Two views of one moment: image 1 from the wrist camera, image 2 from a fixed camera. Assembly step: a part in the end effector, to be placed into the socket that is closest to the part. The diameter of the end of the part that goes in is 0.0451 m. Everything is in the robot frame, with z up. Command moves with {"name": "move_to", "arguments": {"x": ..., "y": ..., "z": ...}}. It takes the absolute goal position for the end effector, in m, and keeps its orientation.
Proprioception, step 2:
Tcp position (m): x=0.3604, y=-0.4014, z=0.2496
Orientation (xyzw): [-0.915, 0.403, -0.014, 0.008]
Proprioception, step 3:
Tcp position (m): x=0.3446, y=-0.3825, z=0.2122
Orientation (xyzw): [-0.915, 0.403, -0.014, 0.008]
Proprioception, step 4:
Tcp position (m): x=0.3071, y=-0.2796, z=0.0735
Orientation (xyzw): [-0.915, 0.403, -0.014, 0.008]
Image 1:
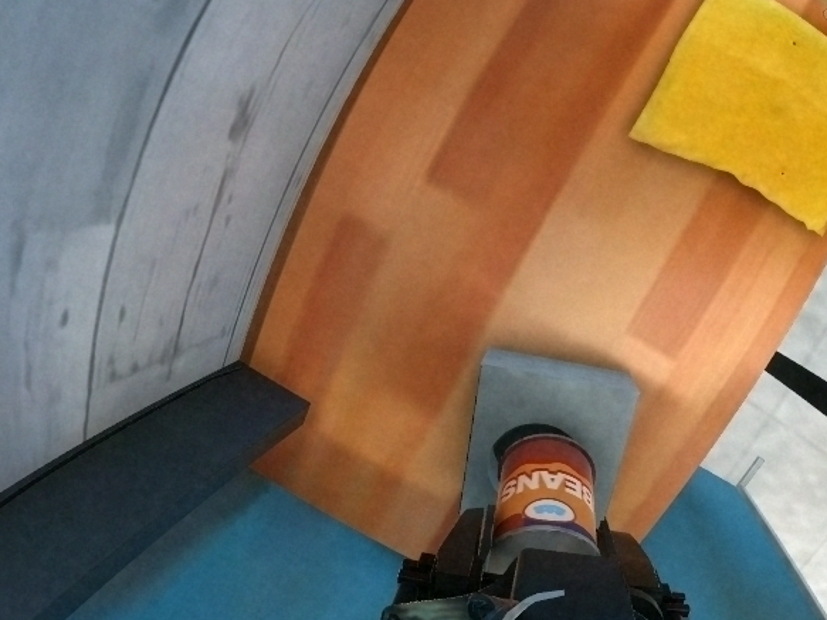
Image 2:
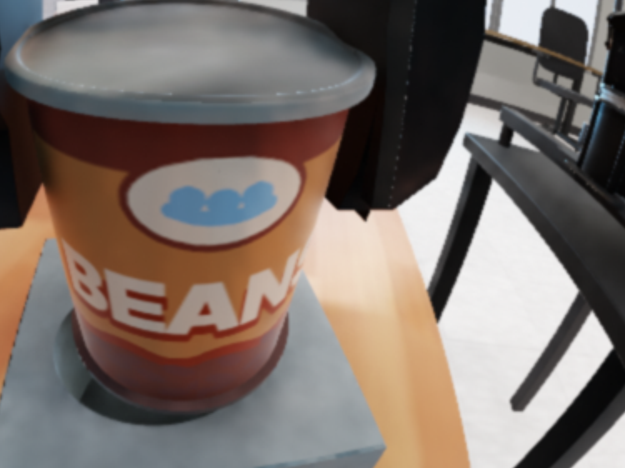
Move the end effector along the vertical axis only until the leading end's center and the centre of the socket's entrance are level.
{"name": "move_to", "arguments": {"x": 0.3071, "y": -0.2796, "z": 0.0686}}

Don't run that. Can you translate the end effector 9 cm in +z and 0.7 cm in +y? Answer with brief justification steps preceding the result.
Now at x=0.3071, y=-0.2796, z=0.0735
Move by x=0.0000, y=0.0070, z=0.0900
x: 0.3071 + 0.0000 = 0.3071
y: -0.2796 + 0.0070 = -0.2726
z: 0.0735 + 0.0900 = 0.1635
Final answer: {"name": "move_to", "arguments": {"x": 0.3071, "y": -0.2726, "z": 0.1635}}
